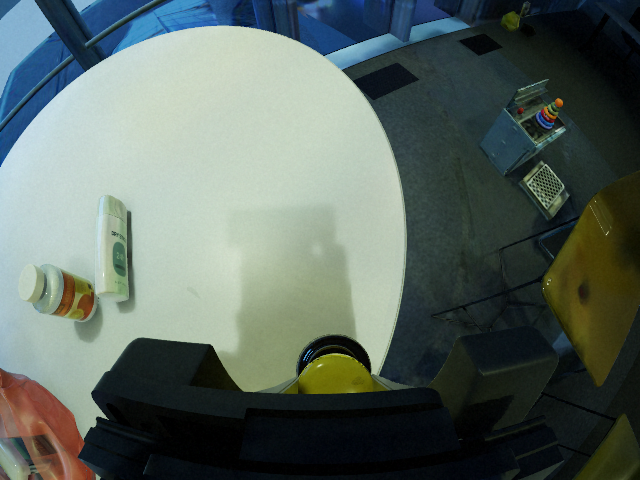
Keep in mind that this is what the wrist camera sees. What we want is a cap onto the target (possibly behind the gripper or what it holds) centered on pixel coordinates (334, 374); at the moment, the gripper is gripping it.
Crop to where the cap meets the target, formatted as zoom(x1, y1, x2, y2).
zoom(260, 330, 390, 460)
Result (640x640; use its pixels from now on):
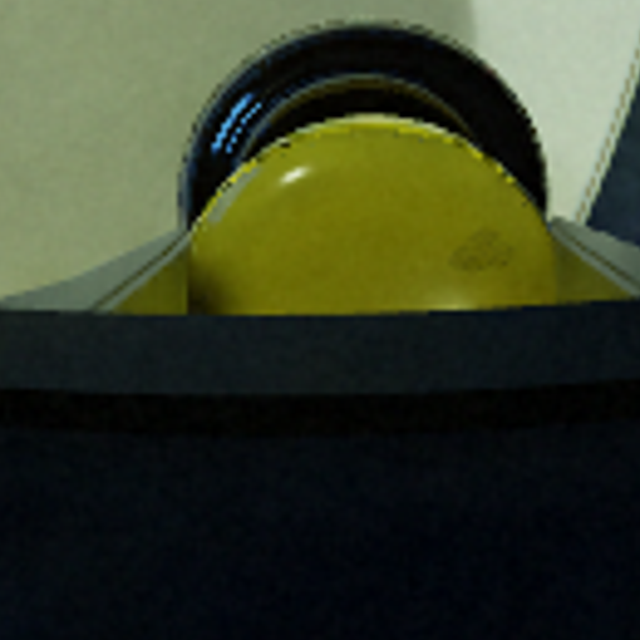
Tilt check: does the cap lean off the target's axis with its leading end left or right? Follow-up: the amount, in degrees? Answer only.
0 degrees
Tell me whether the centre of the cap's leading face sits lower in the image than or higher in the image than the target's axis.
Lower
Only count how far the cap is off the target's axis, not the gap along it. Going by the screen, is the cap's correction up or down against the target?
The correction is up on the screen.
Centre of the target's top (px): [364, 218]
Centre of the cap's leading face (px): [370, 287]
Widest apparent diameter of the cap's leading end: 358 px
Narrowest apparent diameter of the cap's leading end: 333 px
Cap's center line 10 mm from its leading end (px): [371, 307]
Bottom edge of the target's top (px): [364, 348]
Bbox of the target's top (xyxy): [229, 88, 499, 347]
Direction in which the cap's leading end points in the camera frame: [0.04, 0.28, 0.96]
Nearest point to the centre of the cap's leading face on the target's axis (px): [365, 225]
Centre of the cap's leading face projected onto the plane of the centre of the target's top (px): [369, 277]
